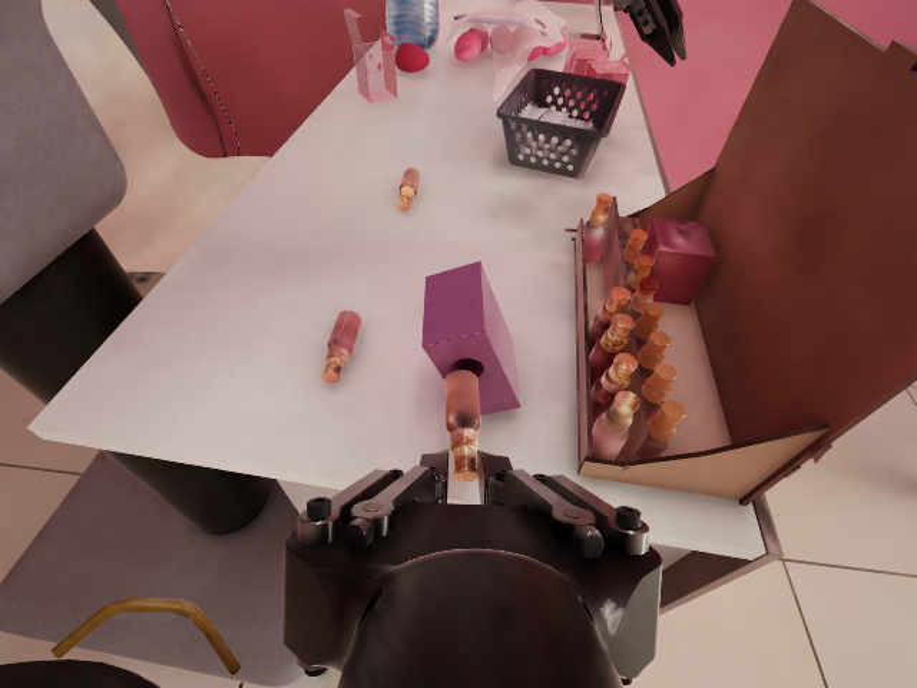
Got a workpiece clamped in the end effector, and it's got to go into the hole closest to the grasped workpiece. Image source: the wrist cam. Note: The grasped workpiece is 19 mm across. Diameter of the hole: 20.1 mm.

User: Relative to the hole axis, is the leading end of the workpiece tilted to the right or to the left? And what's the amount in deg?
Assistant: Left, 1 deg
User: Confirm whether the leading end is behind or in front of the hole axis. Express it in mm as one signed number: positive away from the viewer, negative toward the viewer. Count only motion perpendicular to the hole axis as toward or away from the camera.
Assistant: 1.7
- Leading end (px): (461, 378)
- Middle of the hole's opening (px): (467, 369)
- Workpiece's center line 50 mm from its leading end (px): (464, 460)
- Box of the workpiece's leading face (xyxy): [445, 368, 477, 387]
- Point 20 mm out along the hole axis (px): (467, 398)
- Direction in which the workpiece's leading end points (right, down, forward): [-0.03, -0.77, 0.64]
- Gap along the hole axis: 5.0 mm
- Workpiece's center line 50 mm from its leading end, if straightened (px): (462, 459)
